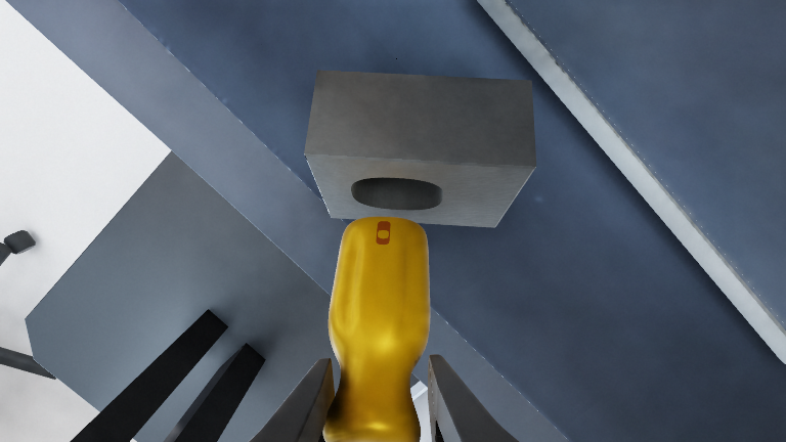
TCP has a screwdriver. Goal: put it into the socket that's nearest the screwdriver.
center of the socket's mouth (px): (397, 195)
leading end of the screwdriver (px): (385, 235)
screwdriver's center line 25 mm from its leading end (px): (380, 302)
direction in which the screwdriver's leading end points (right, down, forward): [0.04, -0.73, 0.68]
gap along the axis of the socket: 10.2 mm
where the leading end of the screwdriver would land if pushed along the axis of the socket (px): (387, 205)
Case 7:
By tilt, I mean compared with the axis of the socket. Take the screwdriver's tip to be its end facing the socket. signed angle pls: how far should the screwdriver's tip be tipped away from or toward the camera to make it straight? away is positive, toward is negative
-23°
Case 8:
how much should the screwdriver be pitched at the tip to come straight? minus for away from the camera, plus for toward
+23°
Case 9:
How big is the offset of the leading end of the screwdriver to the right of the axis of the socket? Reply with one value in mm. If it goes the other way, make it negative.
-2.7
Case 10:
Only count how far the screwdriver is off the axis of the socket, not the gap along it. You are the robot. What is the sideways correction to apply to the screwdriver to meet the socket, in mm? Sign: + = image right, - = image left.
+2.7 mm
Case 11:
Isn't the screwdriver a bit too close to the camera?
No
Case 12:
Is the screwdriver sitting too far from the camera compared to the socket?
Yes
